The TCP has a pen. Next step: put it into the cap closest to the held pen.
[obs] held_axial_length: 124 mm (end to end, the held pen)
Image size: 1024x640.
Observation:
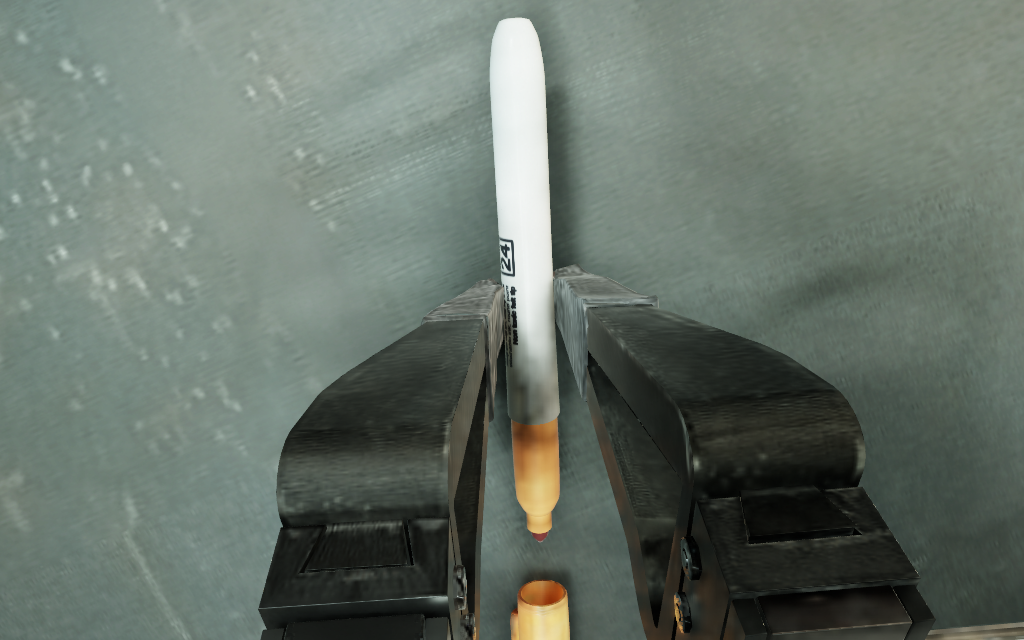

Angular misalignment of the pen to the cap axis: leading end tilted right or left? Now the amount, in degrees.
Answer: 0°
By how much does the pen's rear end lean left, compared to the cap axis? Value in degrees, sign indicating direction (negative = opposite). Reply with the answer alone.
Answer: 0
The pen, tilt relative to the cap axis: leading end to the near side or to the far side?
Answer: Far side
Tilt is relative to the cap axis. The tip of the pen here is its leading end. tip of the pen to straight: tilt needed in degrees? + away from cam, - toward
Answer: -10°
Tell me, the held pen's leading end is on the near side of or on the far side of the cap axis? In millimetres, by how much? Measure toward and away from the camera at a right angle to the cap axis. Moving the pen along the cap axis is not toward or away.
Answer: Near side, 0.2 mm
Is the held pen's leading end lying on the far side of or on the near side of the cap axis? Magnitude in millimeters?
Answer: Near side, 0.2 mm
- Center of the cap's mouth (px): (542, 592)
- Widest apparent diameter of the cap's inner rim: 43 px
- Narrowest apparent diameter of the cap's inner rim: 24 px
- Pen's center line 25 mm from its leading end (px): (536, 456)
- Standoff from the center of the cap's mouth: 14.5 mm
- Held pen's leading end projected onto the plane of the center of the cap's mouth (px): (542, 593)
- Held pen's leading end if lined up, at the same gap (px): (539, 540)
